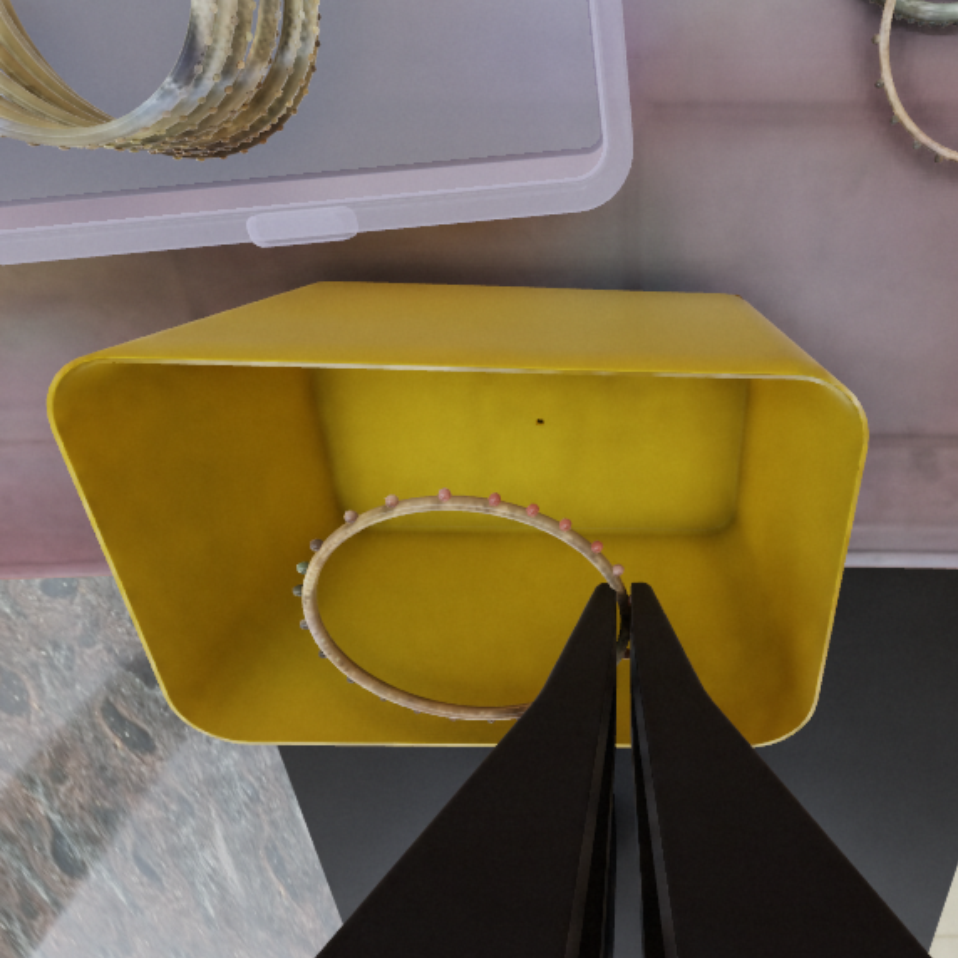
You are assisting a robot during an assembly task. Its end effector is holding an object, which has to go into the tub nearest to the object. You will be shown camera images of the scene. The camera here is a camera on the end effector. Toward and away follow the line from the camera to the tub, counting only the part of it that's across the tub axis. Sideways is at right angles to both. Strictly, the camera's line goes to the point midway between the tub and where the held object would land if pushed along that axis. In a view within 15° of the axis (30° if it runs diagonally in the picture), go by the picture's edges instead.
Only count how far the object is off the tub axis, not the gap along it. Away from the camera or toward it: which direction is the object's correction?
Toward the camera.
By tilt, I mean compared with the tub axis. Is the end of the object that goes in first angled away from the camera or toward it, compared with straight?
toward
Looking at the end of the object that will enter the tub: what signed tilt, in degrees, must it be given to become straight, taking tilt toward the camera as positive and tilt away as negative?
-7°
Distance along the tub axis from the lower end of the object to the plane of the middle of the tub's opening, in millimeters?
4 mm
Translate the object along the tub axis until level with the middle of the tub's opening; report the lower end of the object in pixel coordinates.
(477, 601)
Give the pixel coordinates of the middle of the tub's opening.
(481, 582)
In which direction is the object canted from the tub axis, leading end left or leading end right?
Left
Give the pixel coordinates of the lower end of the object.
(473, 615)
